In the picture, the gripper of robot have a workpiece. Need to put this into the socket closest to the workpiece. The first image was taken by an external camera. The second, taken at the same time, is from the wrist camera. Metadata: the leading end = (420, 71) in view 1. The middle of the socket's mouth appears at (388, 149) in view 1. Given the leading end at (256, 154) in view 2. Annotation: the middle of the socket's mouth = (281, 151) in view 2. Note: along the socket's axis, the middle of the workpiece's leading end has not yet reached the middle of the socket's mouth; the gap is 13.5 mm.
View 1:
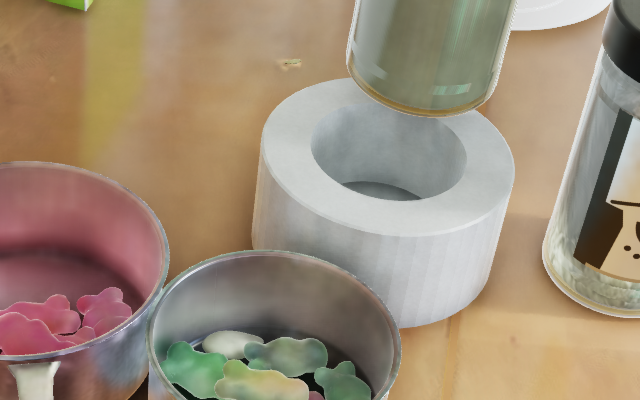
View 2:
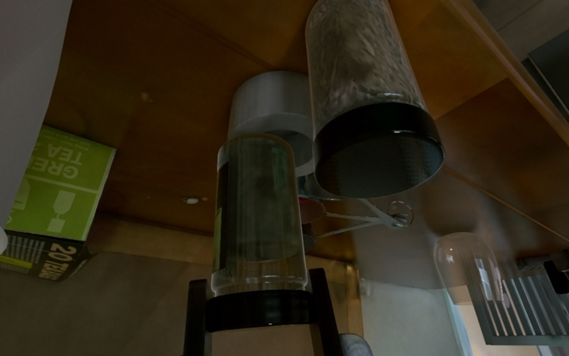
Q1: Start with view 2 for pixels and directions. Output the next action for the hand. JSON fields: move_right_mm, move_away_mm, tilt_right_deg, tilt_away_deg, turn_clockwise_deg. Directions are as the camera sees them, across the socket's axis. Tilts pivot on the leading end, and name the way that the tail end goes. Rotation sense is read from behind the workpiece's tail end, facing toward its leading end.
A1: {"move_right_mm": 15.6, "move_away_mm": 14.9, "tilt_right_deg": -4, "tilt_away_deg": -1, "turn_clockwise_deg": 0}

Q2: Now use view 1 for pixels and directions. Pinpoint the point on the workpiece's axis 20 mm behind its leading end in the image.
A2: (433, 14)

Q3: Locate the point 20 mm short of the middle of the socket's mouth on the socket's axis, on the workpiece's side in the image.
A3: (399, 91)

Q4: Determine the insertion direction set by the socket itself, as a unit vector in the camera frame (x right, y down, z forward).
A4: [-0.11, 0.76, 0.64]

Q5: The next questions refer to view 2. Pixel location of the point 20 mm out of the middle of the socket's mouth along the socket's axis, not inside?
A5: (281, 177)

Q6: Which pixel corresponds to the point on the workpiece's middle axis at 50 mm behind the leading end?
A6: (258, 238)

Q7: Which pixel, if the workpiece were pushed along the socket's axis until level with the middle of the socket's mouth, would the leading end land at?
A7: (257, 136)

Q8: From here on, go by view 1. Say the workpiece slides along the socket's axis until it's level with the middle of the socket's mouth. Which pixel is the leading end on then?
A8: (413, 109)

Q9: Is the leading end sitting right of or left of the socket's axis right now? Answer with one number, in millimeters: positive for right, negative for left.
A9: 4.7

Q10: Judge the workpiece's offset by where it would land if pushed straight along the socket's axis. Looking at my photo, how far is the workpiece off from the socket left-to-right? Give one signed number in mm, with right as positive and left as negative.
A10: +4.7 mm
